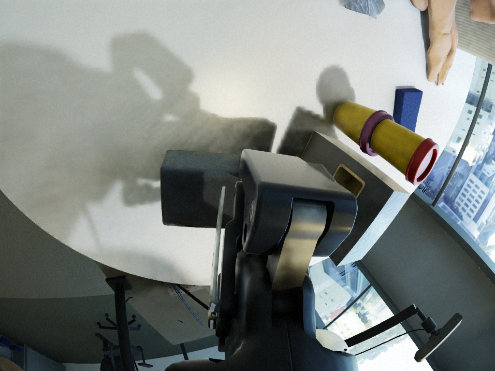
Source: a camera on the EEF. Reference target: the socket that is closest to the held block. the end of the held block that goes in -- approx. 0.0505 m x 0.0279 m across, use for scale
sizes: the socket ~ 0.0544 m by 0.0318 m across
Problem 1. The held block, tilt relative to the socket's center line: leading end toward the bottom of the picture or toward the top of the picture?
up

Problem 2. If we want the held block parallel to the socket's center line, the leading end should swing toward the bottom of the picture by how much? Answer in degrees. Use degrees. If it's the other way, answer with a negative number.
2

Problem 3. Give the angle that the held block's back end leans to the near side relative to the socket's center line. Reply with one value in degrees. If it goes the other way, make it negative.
-17

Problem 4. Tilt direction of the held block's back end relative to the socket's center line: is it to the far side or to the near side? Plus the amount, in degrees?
far side, 17 deg

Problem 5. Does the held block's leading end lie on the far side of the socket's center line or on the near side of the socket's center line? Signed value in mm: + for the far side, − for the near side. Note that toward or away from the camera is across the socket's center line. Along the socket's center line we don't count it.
-0.5

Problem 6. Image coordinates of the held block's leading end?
[319, 197]

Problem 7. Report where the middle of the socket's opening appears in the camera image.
[336, 199]

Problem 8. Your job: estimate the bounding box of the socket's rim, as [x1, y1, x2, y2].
[313, 165, 363, 232]

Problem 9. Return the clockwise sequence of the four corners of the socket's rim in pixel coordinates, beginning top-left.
[340, 165], [363, 184], [331, 232], [313, 210]

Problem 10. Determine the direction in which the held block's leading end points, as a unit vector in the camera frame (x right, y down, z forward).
[0.97, 0.06, 0.23]

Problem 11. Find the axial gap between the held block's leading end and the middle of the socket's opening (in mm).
25.4 mm

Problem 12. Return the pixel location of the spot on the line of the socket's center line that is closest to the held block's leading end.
[319, 197]

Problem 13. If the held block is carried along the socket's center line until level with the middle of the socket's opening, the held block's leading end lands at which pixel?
[337, 198]
